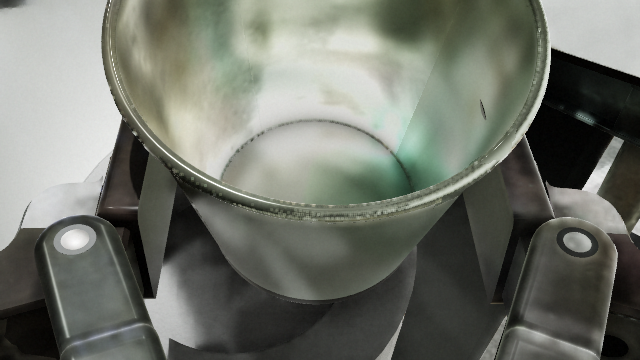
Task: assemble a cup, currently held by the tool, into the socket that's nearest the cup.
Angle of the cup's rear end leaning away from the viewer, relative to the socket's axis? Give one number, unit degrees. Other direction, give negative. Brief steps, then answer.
If it were straight, the cup would be seen about 31° from end-on
It's seen about 28° from end-on
Its rear end leans 31 - 28 = 3° toward the viewer, so its bottom points away from the viewer
Final answer: -3

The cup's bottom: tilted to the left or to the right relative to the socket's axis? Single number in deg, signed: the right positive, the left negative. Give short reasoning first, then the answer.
Bottom at (315, 209)
50 mm back along its center line: (323, 72)
If it were straight, that would be at (321, 63)
The difference has a component of 0.9 px to the right
At about 5.79 px/mm, that's 0.9 / 5.79 = 0.2 mm
Its rear end leans asin(0.2 / 50) = 0° that way
Final answer: 0

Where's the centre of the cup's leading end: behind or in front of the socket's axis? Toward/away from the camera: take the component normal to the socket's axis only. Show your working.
Bottom at (315, 209), socket at (237, 240)
Gap along the axis ≈ 7.0 mm
Pushed straight in, it lands at (314, 224)
Its miss has a component of 12.5 px away from the viewer
Scale that way ≈ 3.73 px/mm
Offset = 12.5 / 3.73 = 3.4 mm
Final answer: behind

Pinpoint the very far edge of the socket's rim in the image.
(236, 145)

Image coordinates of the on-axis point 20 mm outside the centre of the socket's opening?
(231, 196)

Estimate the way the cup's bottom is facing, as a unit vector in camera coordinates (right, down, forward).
[-0.03, 0.50, 0.86]
